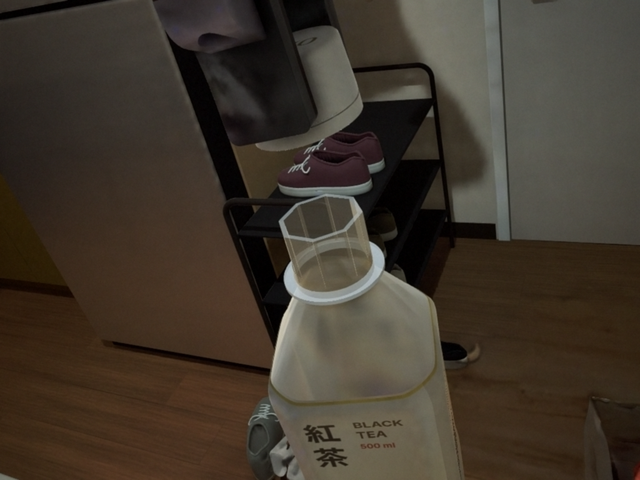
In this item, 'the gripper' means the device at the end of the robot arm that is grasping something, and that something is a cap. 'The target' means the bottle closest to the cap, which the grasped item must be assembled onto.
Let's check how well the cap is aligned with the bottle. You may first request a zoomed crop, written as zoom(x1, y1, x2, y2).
zoom(250, 40, 510, 300)
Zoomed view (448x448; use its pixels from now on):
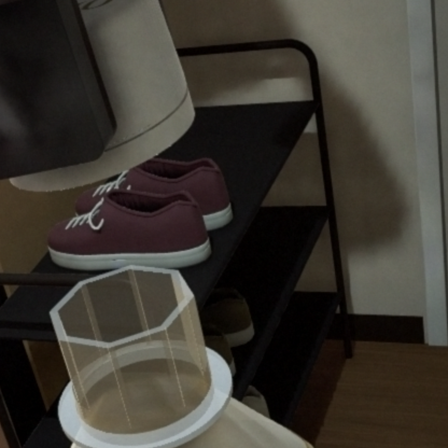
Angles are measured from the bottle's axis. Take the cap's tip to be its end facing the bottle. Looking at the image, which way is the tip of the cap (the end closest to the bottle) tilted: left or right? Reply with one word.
right
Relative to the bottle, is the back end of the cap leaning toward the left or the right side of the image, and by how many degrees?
Toward the left side, 5 degrees
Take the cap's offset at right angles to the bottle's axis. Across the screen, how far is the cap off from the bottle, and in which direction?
3.6 mm to the right
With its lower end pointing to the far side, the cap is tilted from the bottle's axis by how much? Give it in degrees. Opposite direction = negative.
-2
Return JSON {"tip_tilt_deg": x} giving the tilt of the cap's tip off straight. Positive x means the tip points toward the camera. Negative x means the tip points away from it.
{"tip_tilt_deg": 2}
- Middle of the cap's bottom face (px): (100, 143)
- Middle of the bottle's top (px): (120, 303)
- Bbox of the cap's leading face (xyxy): [9, 99, 195, 193]
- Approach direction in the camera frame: [0.22, 0.81, 0.55]
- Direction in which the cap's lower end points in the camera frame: [0.32, 0.80, 0.51]
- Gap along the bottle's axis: 29.1 mm
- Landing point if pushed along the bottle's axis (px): (140, 297)
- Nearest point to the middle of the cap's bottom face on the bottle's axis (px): (78, 150)
